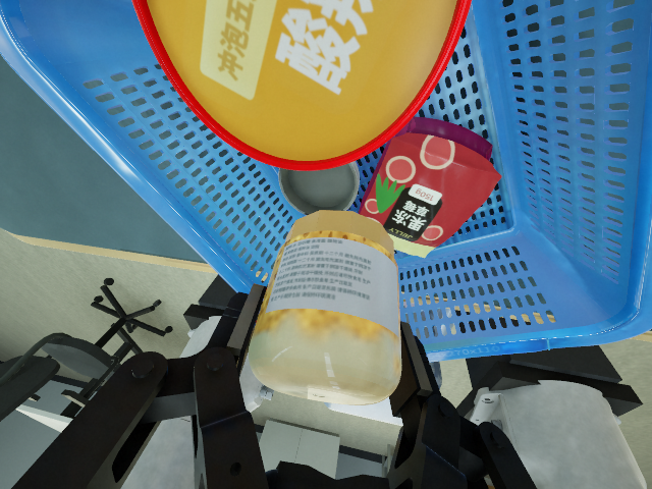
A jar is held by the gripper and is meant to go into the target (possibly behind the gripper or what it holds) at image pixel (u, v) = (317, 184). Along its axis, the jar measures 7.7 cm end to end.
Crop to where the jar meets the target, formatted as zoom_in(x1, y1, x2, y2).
zoom_in(240, 80, 600, 440)
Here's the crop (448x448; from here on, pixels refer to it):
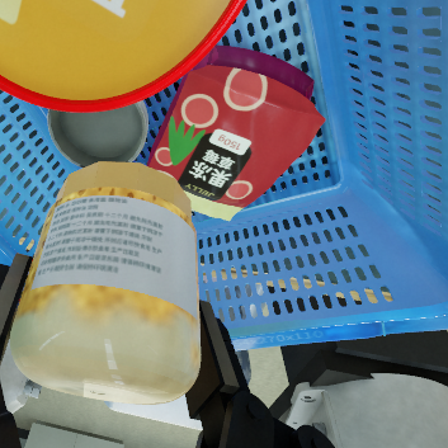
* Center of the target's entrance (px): [95, 128]
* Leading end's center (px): [123, 208]
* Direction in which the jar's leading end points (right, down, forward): [0.14, -0.79, 0.60]
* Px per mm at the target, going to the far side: 1.3
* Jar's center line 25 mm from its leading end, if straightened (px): [113, 245]
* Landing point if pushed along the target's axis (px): [141, 135]
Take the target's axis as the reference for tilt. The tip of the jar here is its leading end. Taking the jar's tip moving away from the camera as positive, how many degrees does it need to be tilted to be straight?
13°
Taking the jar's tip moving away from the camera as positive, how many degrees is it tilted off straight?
-13°
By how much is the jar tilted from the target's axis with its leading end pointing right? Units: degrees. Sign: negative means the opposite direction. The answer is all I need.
-7
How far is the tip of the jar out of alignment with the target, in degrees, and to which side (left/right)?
7 degrees, left
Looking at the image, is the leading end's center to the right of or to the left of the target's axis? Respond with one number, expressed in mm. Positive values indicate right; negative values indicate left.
30.4
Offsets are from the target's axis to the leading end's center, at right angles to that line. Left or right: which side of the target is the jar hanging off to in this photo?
right
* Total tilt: 15°
